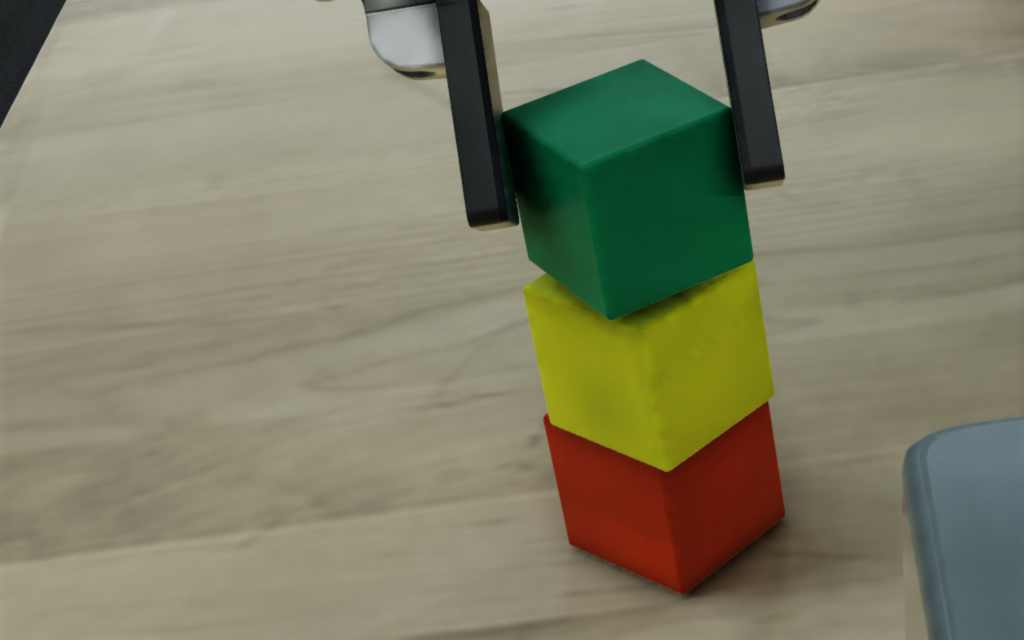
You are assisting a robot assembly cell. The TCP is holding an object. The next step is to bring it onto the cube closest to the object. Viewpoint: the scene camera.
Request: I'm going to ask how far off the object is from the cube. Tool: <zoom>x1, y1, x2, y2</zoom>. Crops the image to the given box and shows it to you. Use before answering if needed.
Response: <zoom>420, 100, 820, 500</zoom>
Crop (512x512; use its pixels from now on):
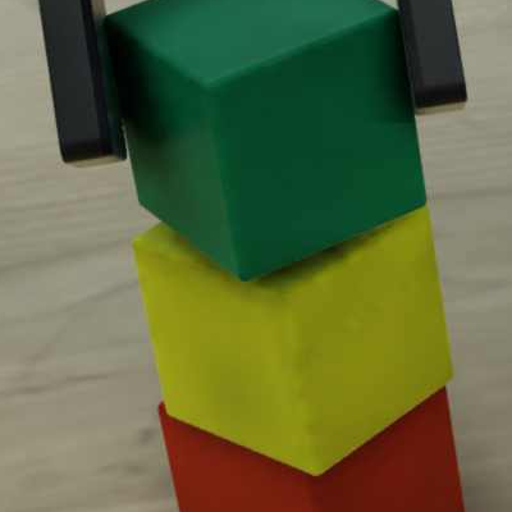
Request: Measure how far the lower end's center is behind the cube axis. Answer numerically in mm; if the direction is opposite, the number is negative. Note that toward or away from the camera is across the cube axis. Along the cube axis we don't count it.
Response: -1.6
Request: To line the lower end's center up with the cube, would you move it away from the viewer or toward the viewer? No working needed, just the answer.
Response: away
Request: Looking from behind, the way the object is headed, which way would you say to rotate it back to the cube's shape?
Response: Counterclockwise.
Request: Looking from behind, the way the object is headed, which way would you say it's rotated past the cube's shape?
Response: Clockwise.
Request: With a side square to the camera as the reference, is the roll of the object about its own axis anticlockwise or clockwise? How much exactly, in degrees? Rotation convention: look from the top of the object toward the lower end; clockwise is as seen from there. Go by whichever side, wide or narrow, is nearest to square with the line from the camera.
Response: 26° anticlockwise
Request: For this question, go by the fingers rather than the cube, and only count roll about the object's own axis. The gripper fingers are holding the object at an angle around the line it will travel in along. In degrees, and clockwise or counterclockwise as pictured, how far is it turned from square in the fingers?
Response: 28 degrees, counterclockwise
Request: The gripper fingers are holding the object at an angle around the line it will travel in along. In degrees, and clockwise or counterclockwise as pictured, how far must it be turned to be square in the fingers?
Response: 28 degrees, clockwise
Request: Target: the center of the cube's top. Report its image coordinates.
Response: (277, 218)
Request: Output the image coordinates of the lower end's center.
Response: (281, 206)
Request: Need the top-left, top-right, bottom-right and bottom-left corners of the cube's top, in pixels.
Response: (126, 239), (272, 147), (431, 197), (284, 295)
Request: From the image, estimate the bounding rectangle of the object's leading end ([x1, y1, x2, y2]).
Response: [137, 133, 430, 286]
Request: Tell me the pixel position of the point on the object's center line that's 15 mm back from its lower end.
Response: (264, 108)
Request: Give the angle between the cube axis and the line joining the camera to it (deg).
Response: 61
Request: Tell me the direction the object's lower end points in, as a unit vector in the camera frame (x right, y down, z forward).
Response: [0.18, 0.86, 0.49]
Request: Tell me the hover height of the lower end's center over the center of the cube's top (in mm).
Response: 2.6
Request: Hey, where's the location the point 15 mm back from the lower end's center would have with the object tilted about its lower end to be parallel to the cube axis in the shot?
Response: (263, 108)
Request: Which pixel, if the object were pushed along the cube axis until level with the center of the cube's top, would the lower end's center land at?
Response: (284, 223)
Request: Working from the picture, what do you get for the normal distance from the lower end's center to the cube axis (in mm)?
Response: 1.7
